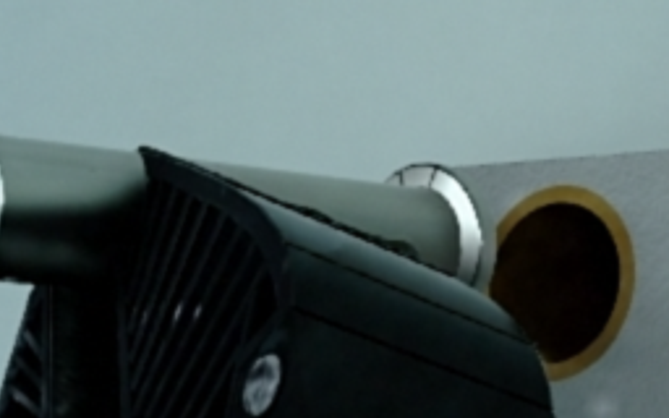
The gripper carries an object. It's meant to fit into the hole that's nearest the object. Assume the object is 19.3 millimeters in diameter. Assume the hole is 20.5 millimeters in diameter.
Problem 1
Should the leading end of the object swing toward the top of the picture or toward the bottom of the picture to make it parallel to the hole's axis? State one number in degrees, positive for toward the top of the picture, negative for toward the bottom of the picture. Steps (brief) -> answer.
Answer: Leading end at (434, 247)
50 mm back along its center line: (84, 216)
If it were straight, that would be at (94, 142)
The difference has a component of 73.0 px toward the bottom of the picture
At about 10.53 px/mm, that's 73.0 / 10.53 = 6.9 mm
Its tail end leans asin(6.9 / 50) = 8° that way, so its leading end points toward the top of the picture
Answer: -8

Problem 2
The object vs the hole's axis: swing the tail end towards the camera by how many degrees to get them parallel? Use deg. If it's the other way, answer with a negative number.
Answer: -2

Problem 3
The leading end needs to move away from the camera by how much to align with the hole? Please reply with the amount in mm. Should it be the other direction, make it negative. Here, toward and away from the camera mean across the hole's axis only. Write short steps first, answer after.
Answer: Leading end at (434, 247), hole at (552, 282)
Gap along the axis ≈ 23.0 mm
Pushed straight in, it lands at (554, 284)
Its miss has a component of 2.5 px nearer to the camera
Scale that way ≈ 6.26 px/mm
Offset = 2.5 / 6.26 = 0.4 mm
Answer: 0.4

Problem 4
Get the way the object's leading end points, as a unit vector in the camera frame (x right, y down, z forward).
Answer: [0.70, 0.15, 0.70]

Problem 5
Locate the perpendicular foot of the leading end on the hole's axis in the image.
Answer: (432, 244)
